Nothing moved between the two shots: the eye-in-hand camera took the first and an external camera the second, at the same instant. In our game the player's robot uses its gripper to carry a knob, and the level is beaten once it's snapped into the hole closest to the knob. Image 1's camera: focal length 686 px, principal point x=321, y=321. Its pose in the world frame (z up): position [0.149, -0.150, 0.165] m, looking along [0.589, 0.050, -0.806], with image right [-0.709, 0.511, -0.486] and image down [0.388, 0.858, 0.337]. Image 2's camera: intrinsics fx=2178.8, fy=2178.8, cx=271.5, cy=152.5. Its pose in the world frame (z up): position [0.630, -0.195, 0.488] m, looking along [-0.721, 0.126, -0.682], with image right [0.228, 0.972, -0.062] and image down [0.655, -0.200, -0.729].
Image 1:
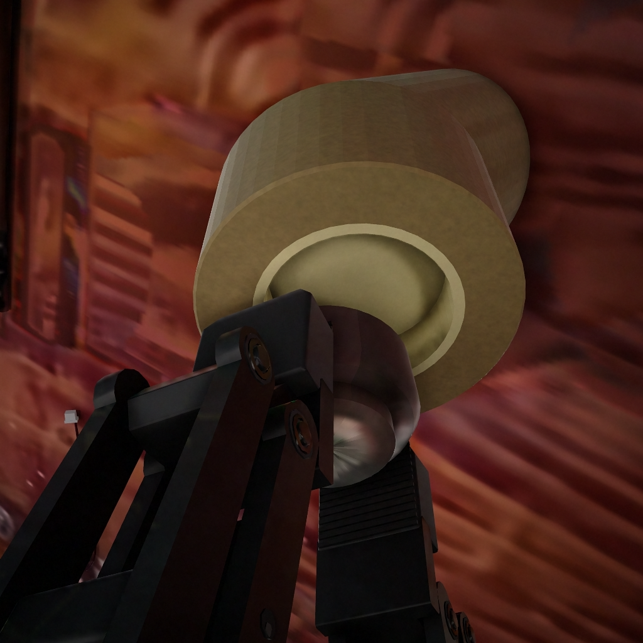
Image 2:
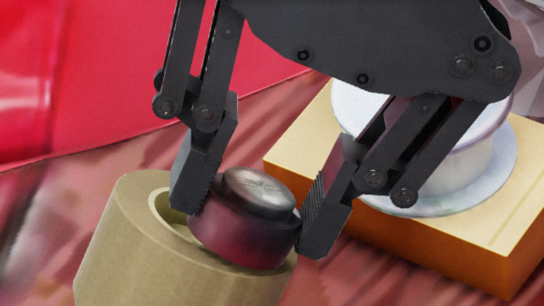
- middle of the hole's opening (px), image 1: x=358, y=314
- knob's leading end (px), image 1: x=325, y=369
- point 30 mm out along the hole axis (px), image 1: x=366, y=459
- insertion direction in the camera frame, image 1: [0.01, -0.63, 0.77]
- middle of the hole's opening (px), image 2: x=207, y=221
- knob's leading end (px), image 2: x=235, y=239
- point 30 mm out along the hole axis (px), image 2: x=249, y=127
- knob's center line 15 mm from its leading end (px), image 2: x=257, y=193
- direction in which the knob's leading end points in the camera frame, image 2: [-0.41, 0.84, 0.36]
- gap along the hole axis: 2 mm
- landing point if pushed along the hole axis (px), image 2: x=232, y=245
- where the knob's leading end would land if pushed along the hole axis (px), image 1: x=325, y=362

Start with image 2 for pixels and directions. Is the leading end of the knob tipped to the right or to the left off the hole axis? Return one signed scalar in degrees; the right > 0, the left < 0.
-1

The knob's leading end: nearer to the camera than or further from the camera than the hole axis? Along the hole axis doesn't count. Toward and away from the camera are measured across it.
nearer

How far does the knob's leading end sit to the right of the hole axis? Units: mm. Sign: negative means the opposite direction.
+9

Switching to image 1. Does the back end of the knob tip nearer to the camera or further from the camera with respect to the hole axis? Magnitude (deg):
further, 1°
